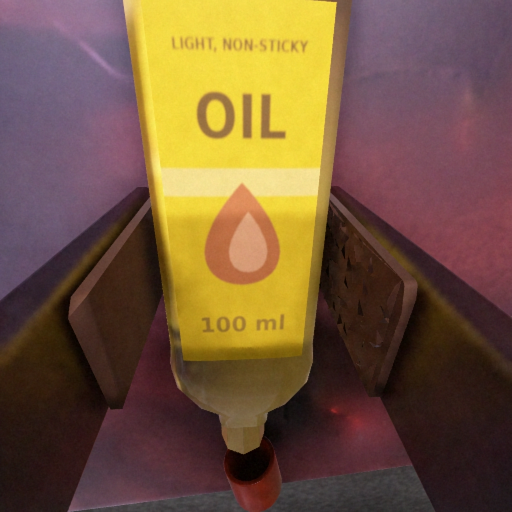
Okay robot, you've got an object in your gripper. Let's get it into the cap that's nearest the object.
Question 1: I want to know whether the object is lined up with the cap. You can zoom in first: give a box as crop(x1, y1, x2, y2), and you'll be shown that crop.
crop(150, 272, 390, 512)
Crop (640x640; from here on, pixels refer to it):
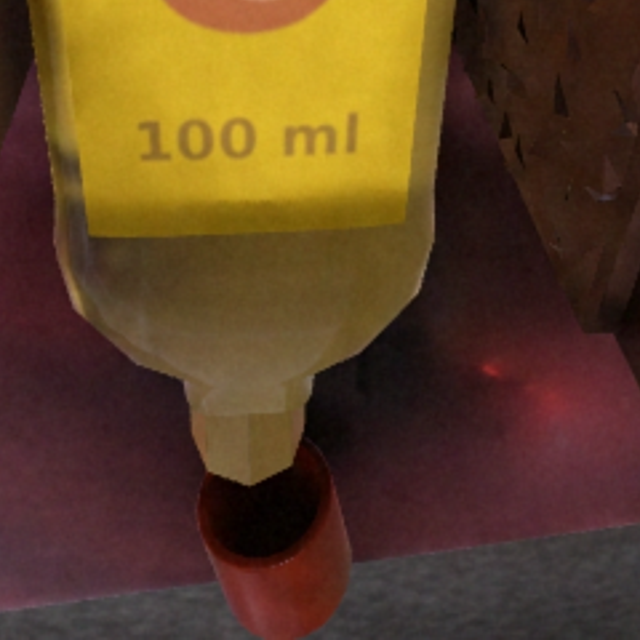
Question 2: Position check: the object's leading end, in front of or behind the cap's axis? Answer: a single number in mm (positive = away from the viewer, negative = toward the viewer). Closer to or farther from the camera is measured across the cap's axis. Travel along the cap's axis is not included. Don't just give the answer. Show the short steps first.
Leading end at (248, 428), cap at (263, 492)
Gap along the axis ≈ 12.1 mm
Pushed straight in, it lands at (265, 481)
Its miss has a component of 8.9 px away from the viewer
Scale that way ≈ 6.64 px/mm
Offset = 8.9 / 6.64 = 1.3 mm
So: 1.3
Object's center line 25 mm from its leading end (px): (246, 300)
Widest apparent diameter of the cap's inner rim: 128 px
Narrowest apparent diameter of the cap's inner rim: 110 px
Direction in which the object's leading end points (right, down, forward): [-0.01, 0.91, 0.42]
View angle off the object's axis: 35°
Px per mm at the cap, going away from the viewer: 6.7
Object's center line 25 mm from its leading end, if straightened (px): (207, 303)
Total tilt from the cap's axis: 12°
